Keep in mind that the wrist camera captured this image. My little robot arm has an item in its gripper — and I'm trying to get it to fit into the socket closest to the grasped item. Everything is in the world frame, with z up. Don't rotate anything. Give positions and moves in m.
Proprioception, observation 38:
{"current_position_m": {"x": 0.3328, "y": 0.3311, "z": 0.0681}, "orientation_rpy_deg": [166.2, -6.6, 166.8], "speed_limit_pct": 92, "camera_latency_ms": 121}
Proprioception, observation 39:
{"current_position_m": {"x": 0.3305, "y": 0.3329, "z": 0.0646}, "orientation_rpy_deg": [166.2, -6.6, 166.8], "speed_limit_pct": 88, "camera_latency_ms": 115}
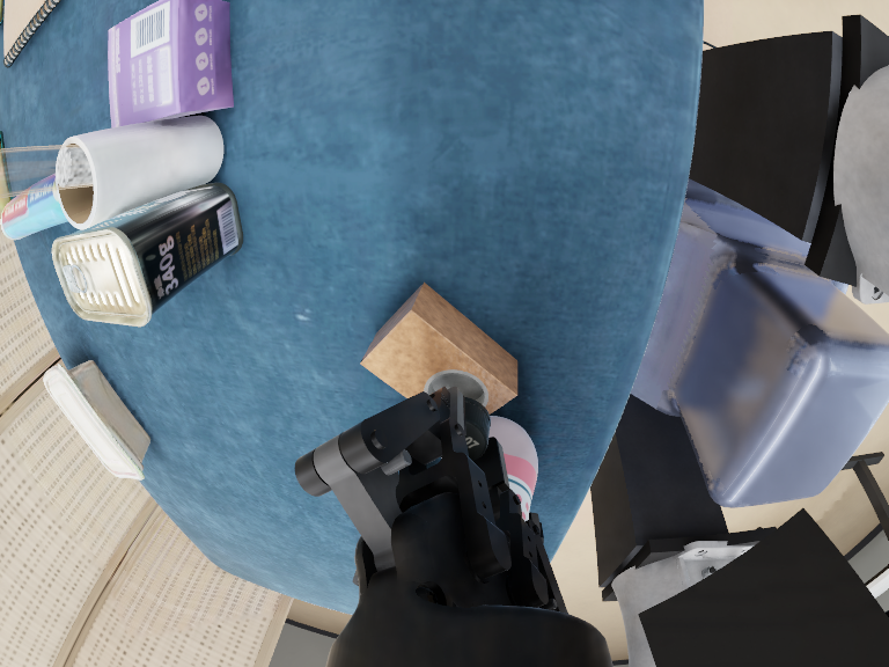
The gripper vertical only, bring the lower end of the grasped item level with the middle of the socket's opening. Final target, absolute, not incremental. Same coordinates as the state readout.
{"x": 0.3305, "y": 0.3329, "z": 0.0444}
